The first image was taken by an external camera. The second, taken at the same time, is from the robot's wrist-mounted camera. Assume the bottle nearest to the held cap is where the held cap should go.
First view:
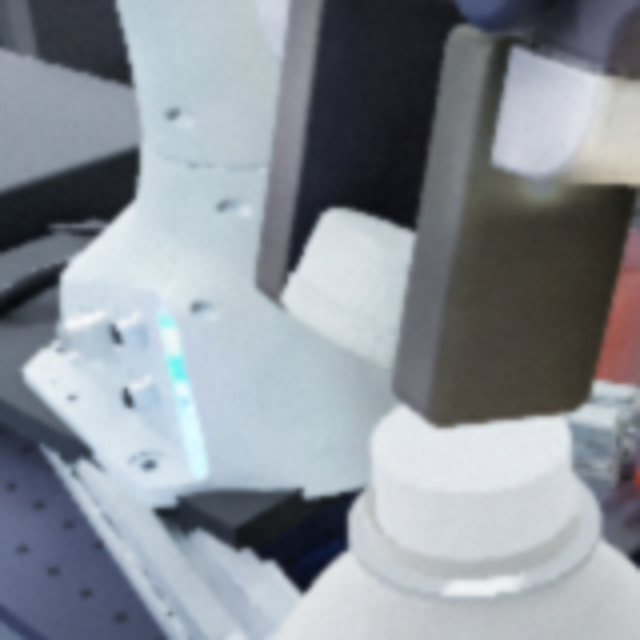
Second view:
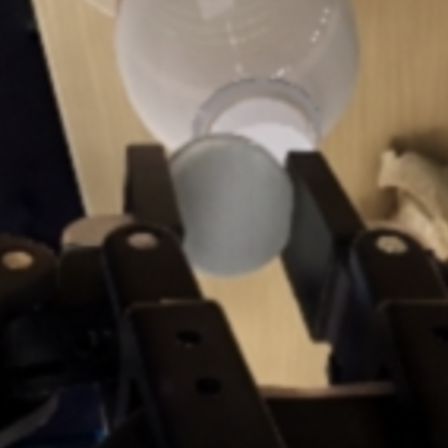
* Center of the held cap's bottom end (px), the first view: (396, 347)
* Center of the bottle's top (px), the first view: (469, 436)
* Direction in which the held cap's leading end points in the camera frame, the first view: [-0.40, 0.89, 0.21]
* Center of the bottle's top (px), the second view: (263, 166)
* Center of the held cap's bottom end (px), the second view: (220, 201)
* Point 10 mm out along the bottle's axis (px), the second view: (269, 197)
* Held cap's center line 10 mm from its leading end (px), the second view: (228, 210)
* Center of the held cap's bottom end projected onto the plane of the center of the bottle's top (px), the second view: (217, 175)
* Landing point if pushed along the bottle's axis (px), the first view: (401, 411)
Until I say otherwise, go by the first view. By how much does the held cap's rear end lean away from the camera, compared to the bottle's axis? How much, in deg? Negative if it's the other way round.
16
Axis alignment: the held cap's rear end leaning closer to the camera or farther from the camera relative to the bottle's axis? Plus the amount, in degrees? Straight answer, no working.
16° farther
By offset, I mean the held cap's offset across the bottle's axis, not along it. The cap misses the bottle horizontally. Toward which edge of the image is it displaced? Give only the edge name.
left
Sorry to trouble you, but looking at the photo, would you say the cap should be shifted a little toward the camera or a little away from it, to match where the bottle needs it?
toward
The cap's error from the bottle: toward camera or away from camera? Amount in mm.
Away from camera, 6 mm.
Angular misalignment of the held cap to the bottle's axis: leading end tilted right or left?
Left
